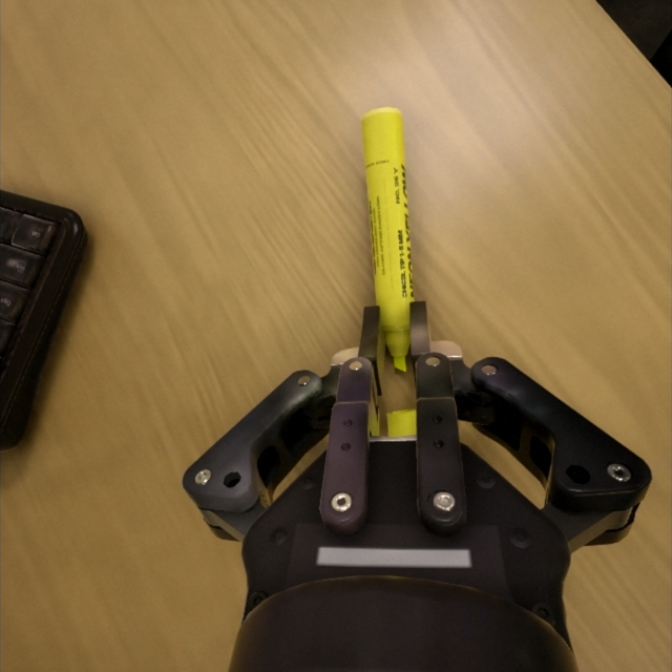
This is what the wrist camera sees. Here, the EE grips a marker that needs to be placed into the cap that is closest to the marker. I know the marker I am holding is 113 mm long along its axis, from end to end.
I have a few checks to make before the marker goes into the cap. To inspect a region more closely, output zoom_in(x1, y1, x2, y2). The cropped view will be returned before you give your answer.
zoom_in(310, 300, 450, 440)
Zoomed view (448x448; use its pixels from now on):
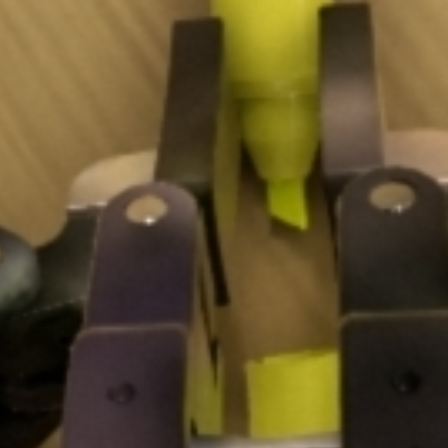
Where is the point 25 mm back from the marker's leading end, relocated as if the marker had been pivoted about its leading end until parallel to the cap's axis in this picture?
(267, 56)
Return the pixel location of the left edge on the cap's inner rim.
(251, 362)
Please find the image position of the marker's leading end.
(295, 228)
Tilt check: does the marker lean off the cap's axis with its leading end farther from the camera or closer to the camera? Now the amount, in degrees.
farther, 12°
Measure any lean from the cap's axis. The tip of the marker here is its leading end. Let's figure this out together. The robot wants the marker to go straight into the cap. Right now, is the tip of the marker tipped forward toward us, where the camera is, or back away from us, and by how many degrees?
Back away from us, 12 degrees.
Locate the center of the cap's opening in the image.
(298, 356)
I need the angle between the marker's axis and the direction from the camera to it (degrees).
79°
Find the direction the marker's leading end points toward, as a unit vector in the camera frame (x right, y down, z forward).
[0.09, 0.99, 0.11]
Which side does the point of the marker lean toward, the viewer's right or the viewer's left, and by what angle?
The viewer's left, 5°
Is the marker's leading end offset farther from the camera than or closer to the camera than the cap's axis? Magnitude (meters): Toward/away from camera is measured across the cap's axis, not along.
Unclear from this view: probably between 0.0120 m closer and 0.0140 m farther. A closer look or another angle would help.
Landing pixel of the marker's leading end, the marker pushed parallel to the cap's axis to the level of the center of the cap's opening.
(314, 351)
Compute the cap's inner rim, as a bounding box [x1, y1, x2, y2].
[251, 349, 345, 363]
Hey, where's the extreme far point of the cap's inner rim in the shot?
(298, 353)
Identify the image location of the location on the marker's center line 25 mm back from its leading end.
(282, 53)
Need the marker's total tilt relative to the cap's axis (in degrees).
13°
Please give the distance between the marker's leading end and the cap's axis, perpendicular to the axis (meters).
0.0057 m
